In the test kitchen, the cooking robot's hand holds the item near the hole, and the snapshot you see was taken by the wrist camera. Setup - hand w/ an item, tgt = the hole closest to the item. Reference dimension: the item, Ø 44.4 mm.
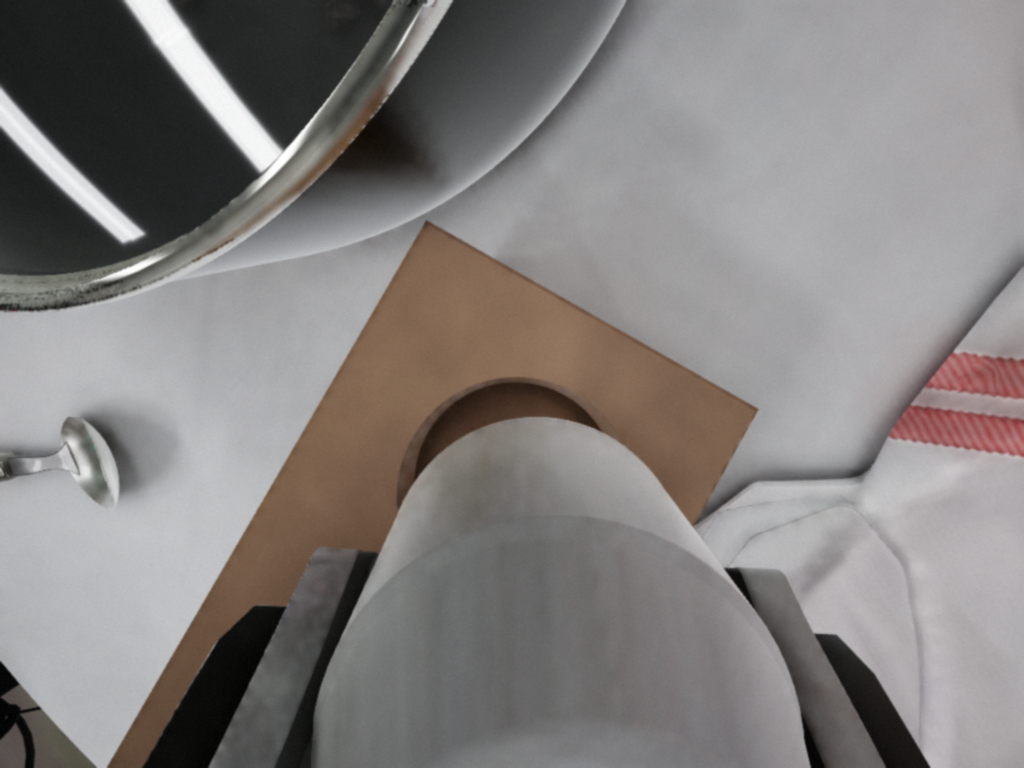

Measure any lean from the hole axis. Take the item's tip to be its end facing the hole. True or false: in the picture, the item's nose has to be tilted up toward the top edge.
False
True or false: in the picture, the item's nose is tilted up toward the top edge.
True
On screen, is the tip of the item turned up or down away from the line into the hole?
up
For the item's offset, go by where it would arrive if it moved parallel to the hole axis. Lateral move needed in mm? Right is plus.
-2.6 mm
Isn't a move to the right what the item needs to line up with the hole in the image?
No
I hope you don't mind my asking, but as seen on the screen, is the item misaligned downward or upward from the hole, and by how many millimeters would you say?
Downward, 6.2 mm
